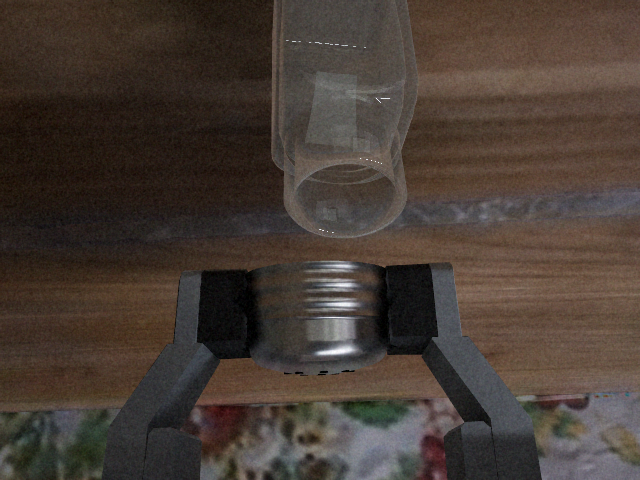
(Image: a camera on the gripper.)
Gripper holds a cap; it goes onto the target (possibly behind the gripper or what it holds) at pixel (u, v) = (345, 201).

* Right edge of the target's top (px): (408, 198)
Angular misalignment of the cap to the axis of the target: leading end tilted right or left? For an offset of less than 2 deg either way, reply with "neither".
neither
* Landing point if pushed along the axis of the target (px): (315, 215)
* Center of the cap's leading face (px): (316, 275)
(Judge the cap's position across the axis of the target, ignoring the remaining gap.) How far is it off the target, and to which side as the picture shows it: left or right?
8 mm to the left
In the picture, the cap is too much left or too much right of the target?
Too much left
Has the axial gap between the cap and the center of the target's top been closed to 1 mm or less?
No
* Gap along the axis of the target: 18 mm
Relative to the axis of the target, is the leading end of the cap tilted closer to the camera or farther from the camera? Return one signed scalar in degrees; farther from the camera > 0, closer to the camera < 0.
-23.3
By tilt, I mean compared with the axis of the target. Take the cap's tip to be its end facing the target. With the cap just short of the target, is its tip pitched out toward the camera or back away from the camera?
Out toward the camera
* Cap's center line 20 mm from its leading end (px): (319, 363)
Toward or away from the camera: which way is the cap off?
Away from the camera
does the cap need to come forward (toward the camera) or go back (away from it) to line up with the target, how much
forward, 5 mm
